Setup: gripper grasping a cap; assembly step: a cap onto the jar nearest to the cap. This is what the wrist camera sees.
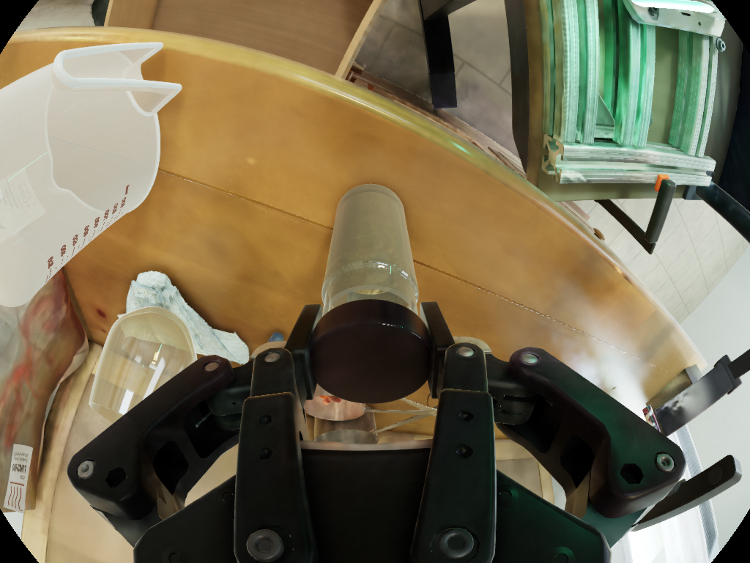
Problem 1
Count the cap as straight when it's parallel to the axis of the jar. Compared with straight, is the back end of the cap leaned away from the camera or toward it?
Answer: Toward the camera
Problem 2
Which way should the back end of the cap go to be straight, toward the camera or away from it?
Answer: Away from the camera, by 9°.
